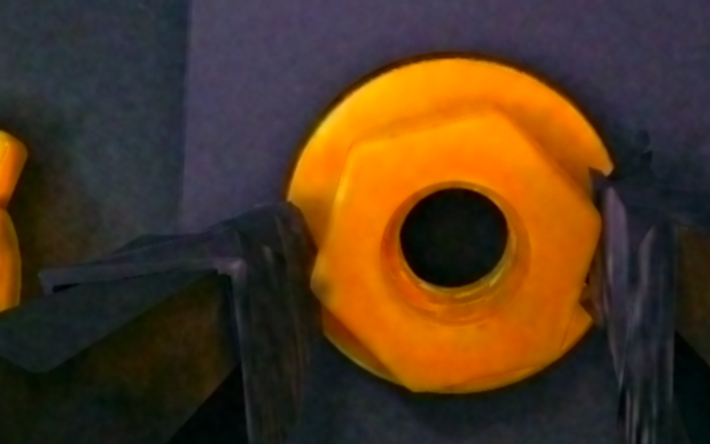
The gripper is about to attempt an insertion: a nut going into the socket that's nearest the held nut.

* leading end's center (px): [453, 227]
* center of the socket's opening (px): [452, 221]
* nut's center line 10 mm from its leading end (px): [455, 249]
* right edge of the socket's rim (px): [621, 221]
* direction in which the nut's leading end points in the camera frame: [0.01, -0.15, 0.99]
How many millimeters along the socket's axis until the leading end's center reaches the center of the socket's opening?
Can't tell exactly when looking along the axis: roughly 0 to 9 mm. A look from the side would settle it.
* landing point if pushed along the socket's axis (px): [452, 223]
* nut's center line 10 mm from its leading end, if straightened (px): [455, 236]
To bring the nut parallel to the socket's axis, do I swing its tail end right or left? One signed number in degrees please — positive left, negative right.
-0.2
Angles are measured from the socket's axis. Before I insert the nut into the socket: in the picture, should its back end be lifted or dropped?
Lifted
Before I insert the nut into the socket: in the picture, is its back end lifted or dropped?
Dropped
